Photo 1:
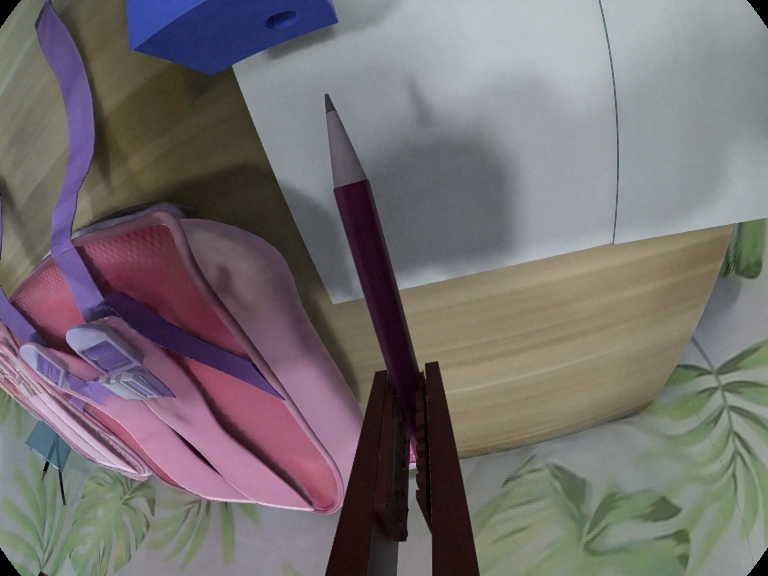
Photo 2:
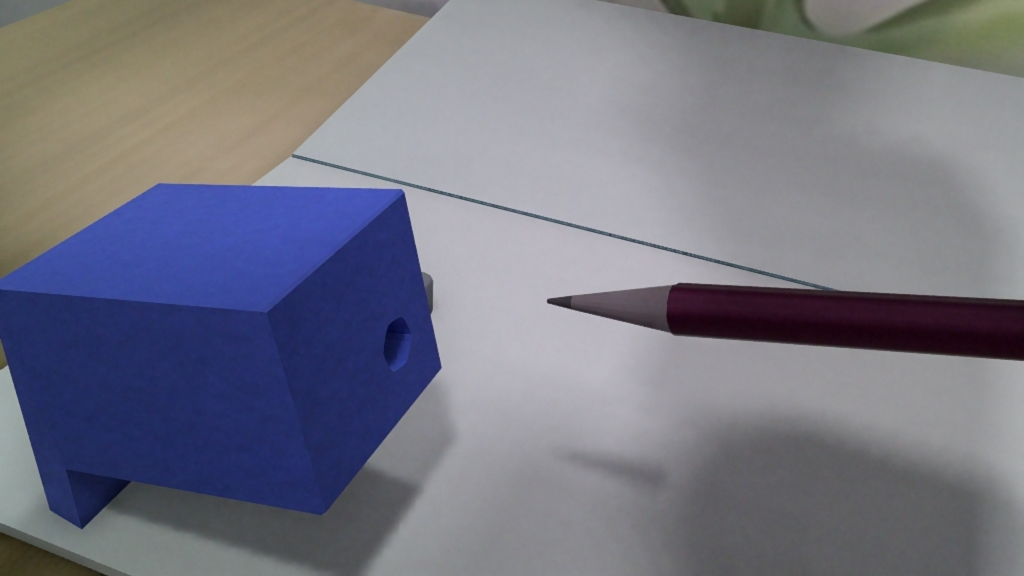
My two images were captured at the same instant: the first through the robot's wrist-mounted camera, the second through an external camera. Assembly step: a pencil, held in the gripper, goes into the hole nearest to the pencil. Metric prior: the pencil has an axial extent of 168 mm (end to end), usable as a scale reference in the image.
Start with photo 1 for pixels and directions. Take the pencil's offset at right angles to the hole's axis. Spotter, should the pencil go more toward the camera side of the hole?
No
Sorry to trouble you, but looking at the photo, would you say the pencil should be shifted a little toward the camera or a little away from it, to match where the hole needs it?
away
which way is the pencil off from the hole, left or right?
right
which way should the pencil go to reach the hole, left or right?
left
